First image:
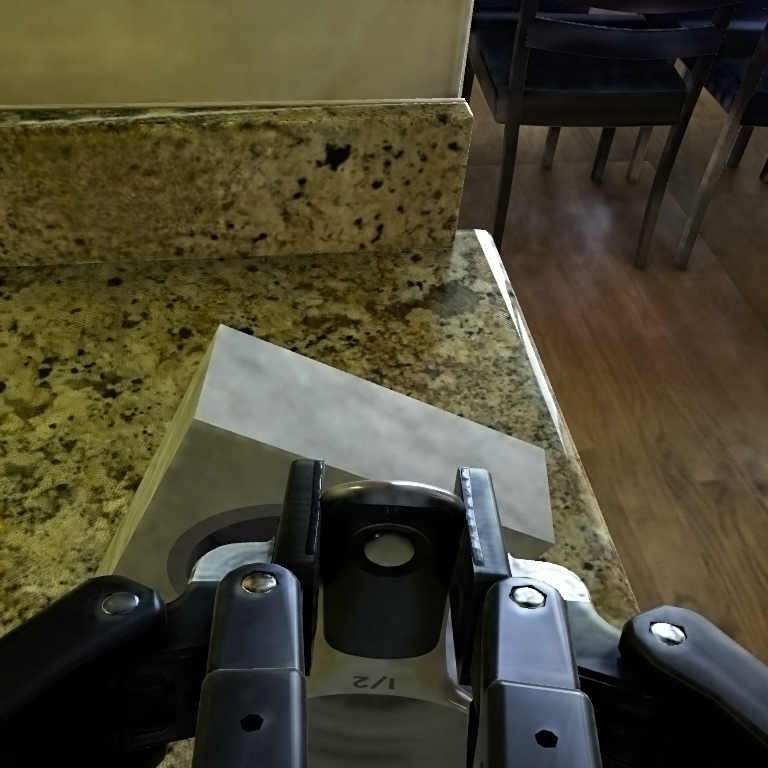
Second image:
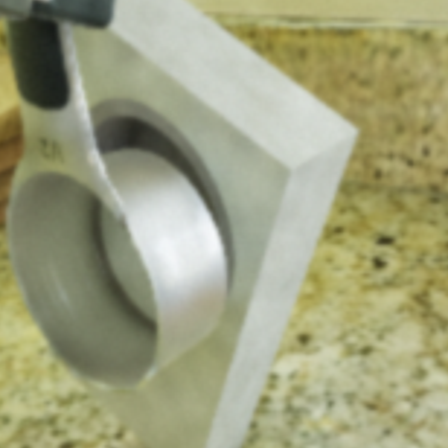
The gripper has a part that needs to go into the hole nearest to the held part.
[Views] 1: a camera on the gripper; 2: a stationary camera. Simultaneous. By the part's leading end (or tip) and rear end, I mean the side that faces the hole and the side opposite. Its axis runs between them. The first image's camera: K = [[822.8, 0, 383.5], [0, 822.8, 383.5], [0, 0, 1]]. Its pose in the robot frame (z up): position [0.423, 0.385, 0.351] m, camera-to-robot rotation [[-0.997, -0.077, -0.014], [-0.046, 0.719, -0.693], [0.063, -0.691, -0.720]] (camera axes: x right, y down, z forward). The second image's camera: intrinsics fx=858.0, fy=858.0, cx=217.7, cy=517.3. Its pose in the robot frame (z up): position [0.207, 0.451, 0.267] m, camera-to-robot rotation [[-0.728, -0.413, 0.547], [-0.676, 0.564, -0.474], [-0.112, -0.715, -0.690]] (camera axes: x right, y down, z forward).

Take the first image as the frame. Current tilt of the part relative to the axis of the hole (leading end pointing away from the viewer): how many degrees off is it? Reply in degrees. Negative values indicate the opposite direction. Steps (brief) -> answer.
If it were straight, the part would be seen about 64° from end-on
It's seen about 58° from end-on
Its rear end leans 64 - 58 = 6° toward the viewer, so its leading end points away from the viewer
Answer: 6

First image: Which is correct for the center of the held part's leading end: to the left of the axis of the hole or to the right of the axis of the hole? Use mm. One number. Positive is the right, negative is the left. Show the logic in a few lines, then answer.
Leading end at (375, 642), hole at (306, 585)
Gap along the axis ≈ 16.6 mm
Pushed straight in, it lands at (378, 589)
Its miss has a component of 71.8 px to the right
Scale that way ≈ 3.39 px/mm
Offset = 71.8 / 3.39 = 21.2 mm
Answer: 21.2

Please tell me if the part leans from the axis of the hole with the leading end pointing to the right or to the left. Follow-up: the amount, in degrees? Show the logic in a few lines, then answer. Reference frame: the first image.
Leading end at (375, 642)
30 mm back along its center line: (371, 747)
If it were straight, that would be at (369, 751)
The difference has a component of 1.1 px to the right
At about 3.92 px/mm, that's 1.1 / 3.92 = 0.3 mm
Its rear end leans asin(0.3 / 30) = 1° that way, so its leading end points to the left
Answer: left, 1°

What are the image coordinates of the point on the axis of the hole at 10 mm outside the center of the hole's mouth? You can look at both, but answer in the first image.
(302, 616)

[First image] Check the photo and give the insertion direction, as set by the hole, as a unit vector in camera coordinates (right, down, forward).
[0.05, -0.72, 0.69]

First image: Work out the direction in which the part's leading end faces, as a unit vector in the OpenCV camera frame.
[0.03, -0.65, 0.76]

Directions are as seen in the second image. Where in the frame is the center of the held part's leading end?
(157, 250)

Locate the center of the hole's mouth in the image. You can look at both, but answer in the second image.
(149, 218)

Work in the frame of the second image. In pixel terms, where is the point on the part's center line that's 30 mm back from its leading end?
(90, 281)

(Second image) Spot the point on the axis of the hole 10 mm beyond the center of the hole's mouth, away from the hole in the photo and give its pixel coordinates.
(129, 229)

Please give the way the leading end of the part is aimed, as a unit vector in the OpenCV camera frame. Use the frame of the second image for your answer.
[0.68, -0.50, 0.54]

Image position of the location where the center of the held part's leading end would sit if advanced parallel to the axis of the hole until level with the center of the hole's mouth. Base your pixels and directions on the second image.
(191, 230)
